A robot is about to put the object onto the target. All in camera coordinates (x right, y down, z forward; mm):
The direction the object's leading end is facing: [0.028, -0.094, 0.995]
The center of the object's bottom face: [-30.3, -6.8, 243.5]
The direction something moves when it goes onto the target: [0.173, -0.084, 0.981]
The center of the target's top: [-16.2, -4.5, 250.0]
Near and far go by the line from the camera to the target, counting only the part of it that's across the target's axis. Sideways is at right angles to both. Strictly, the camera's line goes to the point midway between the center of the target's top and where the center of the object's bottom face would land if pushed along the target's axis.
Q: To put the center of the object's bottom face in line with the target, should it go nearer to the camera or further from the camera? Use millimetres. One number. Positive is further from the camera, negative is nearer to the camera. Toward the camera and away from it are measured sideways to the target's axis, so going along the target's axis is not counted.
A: -11.8

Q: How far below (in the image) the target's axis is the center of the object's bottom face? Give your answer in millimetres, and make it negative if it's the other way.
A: -5.8

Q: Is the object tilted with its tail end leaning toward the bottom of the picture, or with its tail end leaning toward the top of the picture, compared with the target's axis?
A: down

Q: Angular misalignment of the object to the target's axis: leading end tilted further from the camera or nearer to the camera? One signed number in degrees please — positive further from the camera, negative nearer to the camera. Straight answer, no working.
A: 8
